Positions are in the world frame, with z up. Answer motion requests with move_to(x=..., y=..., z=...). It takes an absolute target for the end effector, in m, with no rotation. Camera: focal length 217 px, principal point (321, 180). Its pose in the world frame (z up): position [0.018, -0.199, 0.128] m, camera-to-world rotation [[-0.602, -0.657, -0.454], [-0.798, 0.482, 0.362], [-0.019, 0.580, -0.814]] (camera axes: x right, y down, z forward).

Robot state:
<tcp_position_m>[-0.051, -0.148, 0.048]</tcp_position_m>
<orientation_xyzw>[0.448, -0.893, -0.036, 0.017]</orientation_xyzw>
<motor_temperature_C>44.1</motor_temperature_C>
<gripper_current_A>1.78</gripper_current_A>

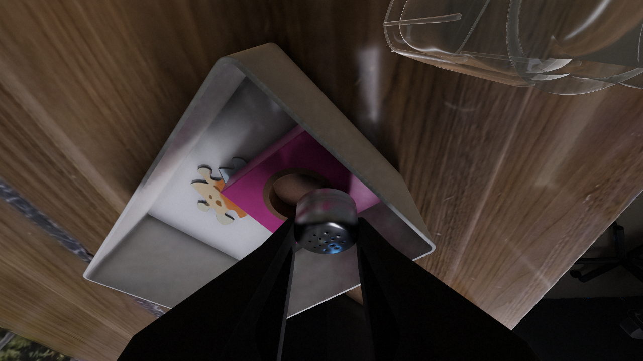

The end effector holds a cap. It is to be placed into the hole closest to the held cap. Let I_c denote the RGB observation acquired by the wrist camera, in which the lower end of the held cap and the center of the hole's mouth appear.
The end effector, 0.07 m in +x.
move_to(x=0.019, y=-0.148, z=0.048)
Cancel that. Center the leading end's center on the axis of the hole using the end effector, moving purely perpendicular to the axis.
move_to(x=-0.043, y=-0.133, z=0.048)
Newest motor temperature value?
44.1 C
